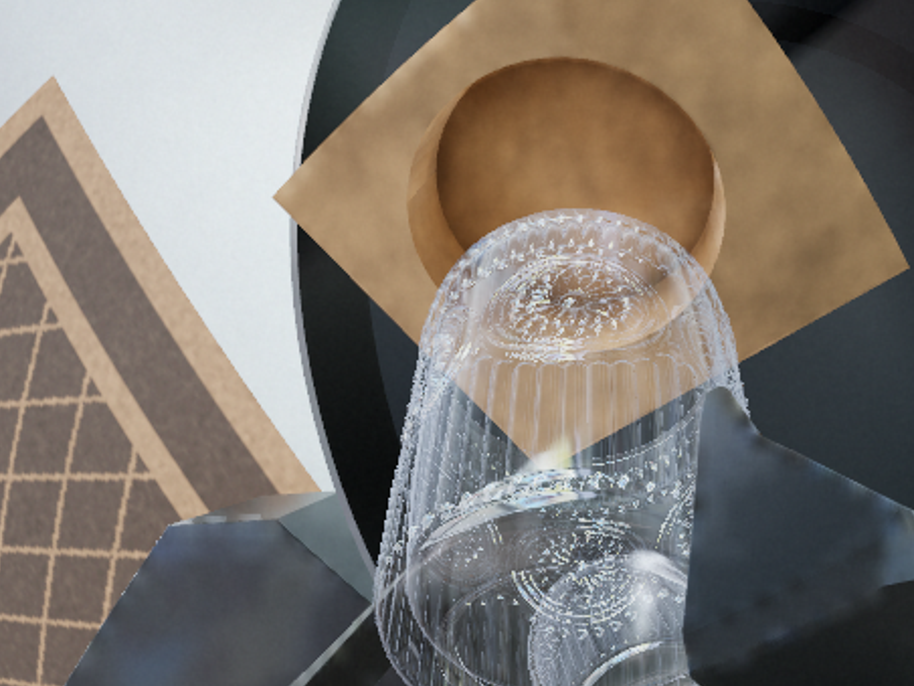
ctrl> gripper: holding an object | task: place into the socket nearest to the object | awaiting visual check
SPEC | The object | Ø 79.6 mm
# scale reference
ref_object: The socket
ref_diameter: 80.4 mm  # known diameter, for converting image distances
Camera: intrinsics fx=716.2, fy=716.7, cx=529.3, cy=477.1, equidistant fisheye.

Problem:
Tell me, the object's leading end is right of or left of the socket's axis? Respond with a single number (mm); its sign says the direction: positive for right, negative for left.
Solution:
10.8

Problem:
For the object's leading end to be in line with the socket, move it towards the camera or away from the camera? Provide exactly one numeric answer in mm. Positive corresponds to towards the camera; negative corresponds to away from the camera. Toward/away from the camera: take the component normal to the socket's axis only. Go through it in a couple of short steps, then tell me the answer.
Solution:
Leading end at (577, 348), socket at (563, 215)
Gap along the axis ≈ 7.5 mm
Pushed straight in, it lands at (579, 334)
Its miss has a component of 113.0 px away from the camera
Scale that way ≈ 3.46 px/mm
Offset = 113.0 / 3.46 = 32.7 mm
Answer: 32.7

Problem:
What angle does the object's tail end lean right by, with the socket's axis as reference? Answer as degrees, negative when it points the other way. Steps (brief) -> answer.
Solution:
Leading end at (577, 348)
50 mm back along its center line: (577, 471)
If it were straight, that would be at (556, 469)
The difference has a component of 21.0 px right
At about 4.83 px/mm, that's 21.0 / 4.83 = 4.3 mm
Its tail end leans asin(4.3 / 50) = 5° that way, so its leading end points left
Answer: 5

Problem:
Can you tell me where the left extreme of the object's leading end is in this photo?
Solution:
(429, 324)

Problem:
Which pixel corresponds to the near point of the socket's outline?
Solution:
(594, 60)
